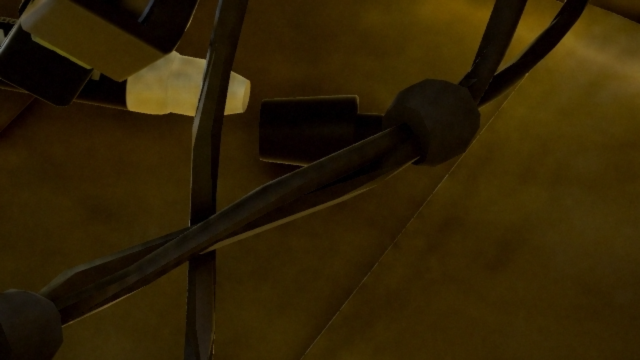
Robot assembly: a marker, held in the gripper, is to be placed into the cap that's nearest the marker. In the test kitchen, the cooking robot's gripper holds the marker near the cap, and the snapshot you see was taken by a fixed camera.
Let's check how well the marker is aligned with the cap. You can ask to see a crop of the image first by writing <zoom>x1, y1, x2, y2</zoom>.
<zoom>80, 10, 300, 230</zoom>
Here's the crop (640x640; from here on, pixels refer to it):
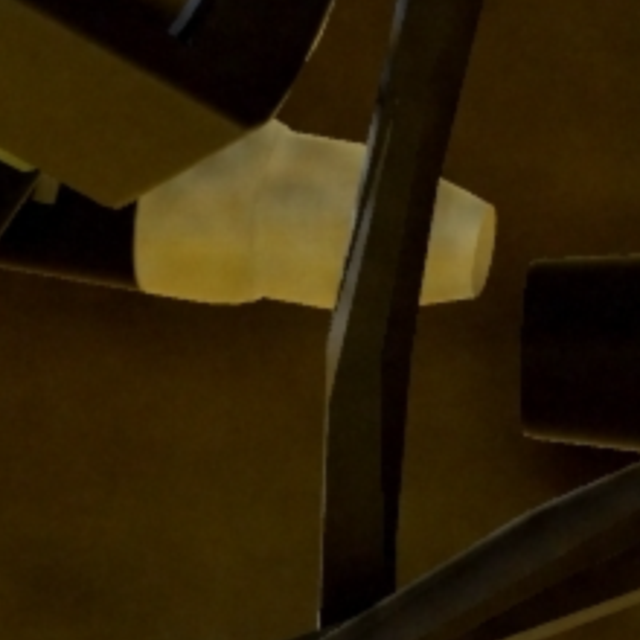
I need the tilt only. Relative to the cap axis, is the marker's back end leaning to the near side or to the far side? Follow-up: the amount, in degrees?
6° to the far side
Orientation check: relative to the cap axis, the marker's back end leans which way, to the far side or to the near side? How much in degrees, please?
6° to the far side
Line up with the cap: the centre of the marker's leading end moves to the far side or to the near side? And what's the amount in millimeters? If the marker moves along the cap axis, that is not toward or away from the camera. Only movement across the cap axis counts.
Hard to tell from this view: probably between 3.0 mm to the near side and 12.0 mm to the far side. I'd look again from closer, or from another side.
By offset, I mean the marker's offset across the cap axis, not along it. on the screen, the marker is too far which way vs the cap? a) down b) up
b
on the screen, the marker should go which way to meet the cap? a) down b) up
a
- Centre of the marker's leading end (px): (483, 251)
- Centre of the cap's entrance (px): (530, 348)
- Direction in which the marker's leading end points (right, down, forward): [0.97, 0.18, -0.15]
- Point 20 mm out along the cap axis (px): (297, 339)
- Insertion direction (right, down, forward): [1.00, 0.04, -0.05]
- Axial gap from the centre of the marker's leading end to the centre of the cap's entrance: 4.3 mm
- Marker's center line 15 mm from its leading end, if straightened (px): (309, 244)
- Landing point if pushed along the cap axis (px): (533, 253)
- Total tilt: 10°
